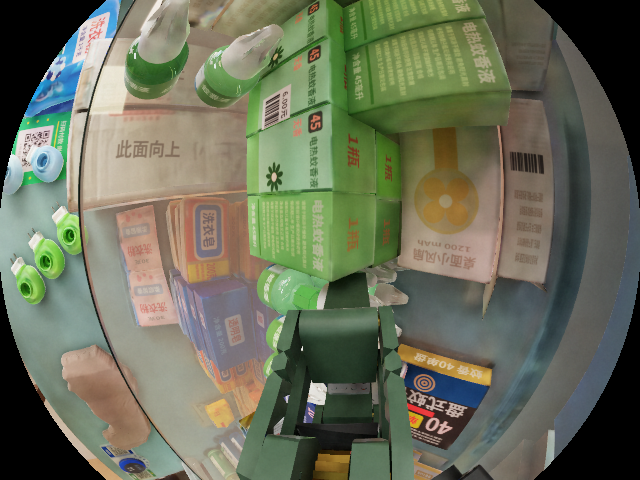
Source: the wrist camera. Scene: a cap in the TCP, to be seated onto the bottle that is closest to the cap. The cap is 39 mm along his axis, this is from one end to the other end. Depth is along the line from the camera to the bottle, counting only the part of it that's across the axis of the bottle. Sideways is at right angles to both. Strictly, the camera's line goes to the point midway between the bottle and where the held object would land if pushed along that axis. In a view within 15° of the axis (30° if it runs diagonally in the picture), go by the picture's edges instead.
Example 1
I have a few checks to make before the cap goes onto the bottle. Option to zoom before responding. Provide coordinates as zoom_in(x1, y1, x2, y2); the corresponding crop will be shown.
zoom_in(260, 260, 360, 360)
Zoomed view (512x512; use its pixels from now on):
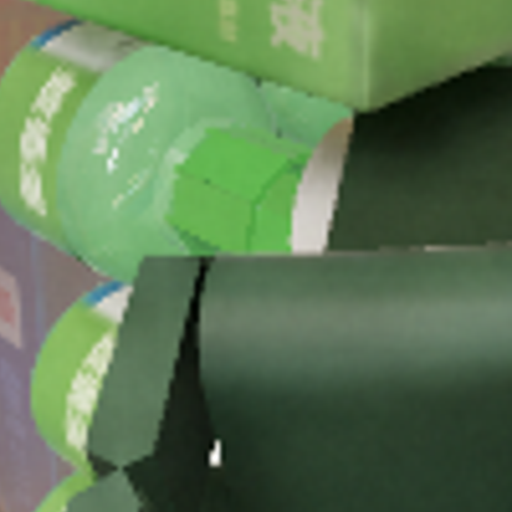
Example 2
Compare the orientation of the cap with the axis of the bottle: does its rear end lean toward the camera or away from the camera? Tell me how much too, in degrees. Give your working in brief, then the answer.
If it were straight, the cap would be seen about 53° from end-on
It's seen about 63° from end-on
Its rear end leans 63 - 53 = 10° away from the camera, so its leading end points toward the camera
Answer: 10° away
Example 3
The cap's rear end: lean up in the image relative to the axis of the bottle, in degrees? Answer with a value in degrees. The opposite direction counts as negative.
9
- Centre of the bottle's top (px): [296, 222]
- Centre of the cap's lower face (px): [340, 210]
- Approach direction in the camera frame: [-0.73, -0.12, 0.68]
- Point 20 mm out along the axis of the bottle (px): [406, 267]
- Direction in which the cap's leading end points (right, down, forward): [-0.86, -0.05, 0.51]
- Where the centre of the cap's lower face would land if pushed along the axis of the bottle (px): [306, 197]
